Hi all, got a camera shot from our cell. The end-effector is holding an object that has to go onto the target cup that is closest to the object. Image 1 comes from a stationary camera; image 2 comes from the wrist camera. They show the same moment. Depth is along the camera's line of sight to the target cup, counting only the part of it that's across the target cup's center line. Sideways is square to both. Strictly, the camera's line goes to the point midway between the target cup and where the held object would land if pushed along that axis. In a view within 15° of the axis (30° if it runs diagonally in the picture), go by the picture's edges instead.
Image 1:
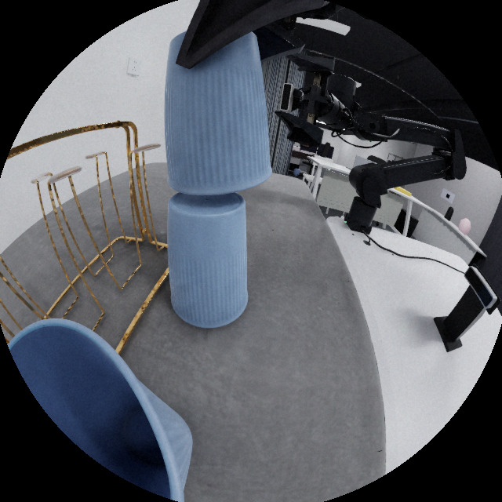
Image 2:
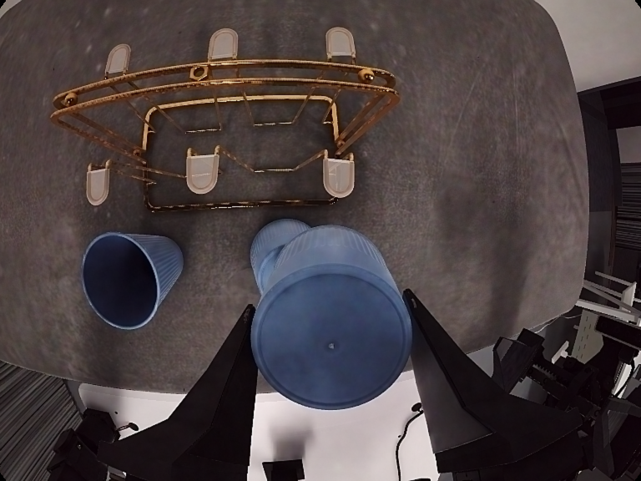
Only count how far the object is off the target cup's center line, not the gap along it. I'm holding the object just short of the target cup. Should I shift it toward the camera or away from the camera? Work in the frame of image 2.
I should shift it toward the camera.
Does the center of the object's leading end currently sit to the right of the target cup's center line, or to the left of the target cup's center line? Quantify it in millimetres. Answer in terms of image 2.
right, 22 mm
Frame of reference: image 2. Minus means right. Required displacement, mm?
22 mm
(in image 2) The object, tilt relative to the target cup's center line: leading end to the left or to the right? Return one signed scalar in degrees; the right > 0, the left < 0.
8
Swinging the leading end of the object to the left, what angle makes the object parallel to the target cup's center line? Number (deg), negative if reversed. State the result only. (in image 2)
8
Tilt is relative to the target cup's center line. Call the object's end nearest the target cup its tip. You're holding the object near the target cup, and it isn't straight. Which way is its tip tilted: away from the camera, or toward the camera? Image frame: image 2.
away
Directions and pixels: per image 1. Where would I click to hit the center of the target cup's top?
(206, 198)
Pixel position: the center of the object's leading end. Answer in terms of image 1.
(219, 170)
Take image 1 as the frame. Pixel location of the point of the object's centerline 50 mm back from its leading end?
(215, 109)
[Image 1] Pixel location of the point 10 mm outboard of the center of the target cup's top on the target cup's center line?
(207, 185)
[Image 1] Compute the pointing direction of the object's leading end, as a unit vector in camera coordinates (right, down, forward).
[-0.01, 0.68, 0.74]
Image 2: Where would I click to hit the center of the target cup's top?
(294, 279)
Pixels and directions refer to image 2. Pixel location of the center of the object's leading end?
(330, 284)
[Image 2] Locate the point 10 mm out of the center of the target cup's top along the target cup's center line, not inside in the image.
(295, 283)
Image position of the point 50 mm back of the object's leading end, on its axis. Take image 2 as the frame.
(330, 302)
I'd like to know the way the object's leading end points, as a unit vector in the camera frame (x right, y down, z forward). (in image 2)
[0.03, -0.04, 1.00]
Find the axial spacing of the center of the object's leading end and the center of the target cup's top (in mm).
16 mm
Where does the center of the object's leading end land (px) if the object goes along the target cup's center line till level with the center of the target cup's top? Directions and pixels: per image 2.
(325, 278)
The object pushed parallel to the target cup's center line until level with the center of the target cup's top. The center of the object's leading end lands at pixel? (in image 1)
(218, 188)
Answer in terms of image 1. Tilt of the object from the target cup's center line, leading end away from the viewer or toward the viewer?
away
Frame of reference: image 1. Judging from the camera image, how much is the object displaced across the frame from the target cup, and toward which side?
9 mm toward the right
